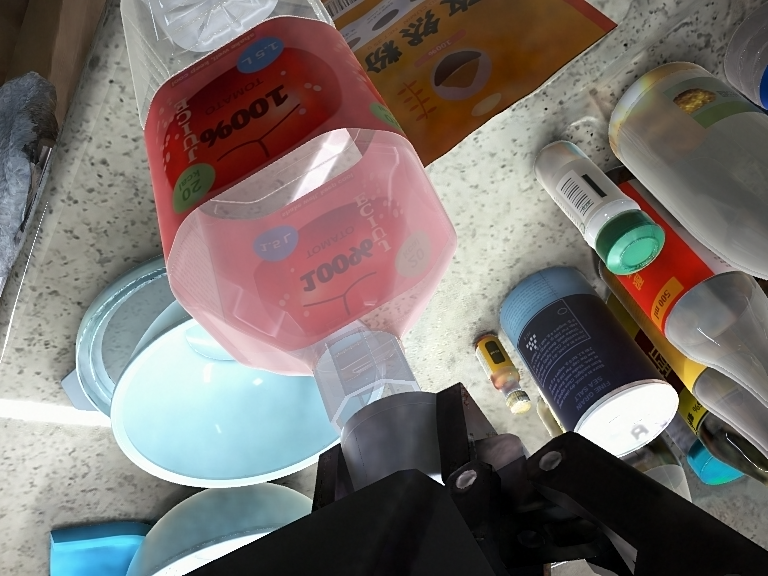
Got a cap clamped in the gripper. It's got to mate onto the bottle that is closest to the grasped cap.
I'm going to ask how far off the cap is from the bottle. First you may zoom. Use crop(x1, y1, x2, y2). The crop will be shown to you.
crop(270, 290, 490, 510)
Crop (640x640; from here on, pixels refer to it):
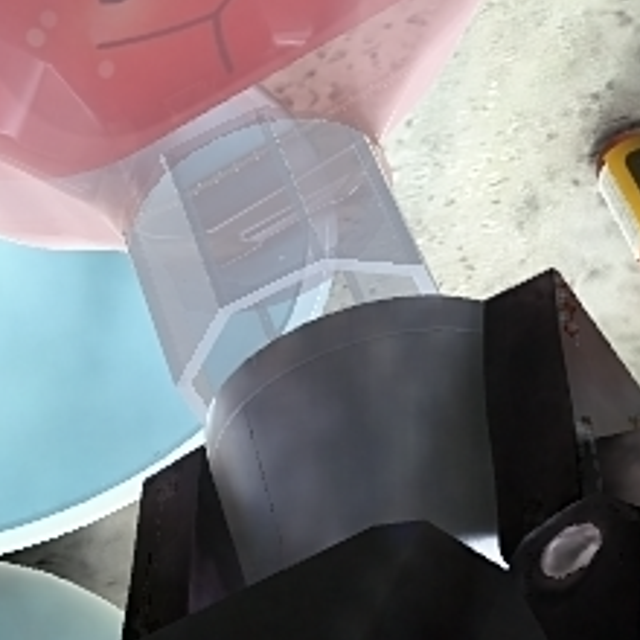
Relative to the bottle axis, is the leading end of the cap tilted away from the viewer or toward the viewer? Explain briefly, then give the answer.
If it were straight, the cap would be seen about 55° from end-on
It's seen about 58° from end-on
Its back end leans 58 - 55 = 3° away from the viewer, so its leading end points toward the viewer
=> Toward
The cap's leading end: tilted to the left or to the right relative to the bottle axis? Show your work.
Leading end at [376, 400]
10 mm back along its center line: [401, 492]
If it were straight, that would be at [411, 485]
The difference has a component of 11.8 px to the left
At about 11.09 px/mm, that's 11.8 / 11.09 = 1.1 mm
Its back end leans asin(1.1 / 10) = 6° that way, so its leading end points to the right
=> Right
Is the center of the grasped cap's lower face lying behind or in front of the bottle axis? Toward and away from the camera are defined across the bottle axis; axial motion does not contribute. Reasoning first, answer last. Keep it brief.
Leading end at [376, 400], bottle at [317, 356]
Gap along the axis ≈ 4.7 mm
Pushed straight on, it lands at [360, 362]
Its miss has a component of 21.8 px away from the viewer
Scale that way ≈ 6.33 px/mm
Offset = 21.8 / 6.33 = 3.4 mm
=> Behind
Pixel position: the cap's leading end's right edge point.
[544, 347]
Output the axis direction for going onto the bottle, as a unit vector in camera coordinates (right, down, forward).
[-0.31, -0.64, 0.70]
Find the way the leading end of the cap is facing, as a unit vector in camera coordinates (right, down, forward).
[-0.22, -0.71, 0.67]
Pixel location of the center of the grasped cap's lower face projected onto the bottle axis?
[332, 395]
